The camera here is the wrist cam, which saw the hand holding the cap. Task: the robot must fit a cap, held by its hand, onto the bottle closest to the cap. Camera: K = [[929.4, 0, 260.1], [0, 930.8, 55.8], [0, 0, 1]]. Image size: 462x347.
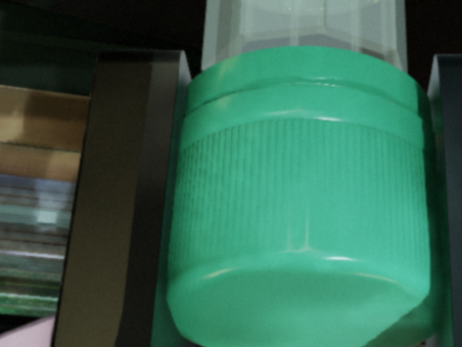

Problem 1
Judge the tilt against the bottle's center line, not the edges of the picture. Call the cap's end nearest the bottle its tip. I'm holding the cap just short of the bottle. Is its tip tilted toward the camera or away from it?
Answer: Away from the camera.
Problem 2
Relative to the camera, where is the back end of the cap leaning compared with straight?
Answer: Toward the camera
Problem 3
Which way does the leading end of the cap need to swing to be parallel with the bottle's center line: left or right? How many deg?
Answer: right, 1°
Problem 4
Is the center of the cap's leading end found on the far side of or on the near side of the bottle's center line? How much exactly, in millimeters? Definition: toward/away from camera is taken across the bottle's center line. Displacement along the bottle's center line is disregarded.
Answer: far side, 0.7 mm
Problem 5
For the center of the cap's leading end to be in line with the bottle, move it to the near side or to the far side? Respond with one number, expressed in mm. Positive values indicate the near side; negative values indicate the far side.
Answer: +0.7
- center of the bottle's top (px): (305, 79)
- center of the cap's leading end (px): (303, 120)
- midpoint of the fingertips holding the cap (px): (306, 103)
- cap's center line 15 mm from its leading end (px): (302, 268)
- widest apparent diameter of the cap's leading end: 257 px
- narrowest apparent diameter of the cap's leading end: 136 px
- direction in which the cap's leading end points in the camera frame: [0.03, -0.81, 0.58]
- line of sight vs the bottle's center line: 62°
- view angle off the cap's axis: 58°
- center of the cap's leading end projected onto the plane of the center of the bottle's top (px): (304, 82)
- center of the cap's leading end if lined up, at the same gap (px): (304, 116)
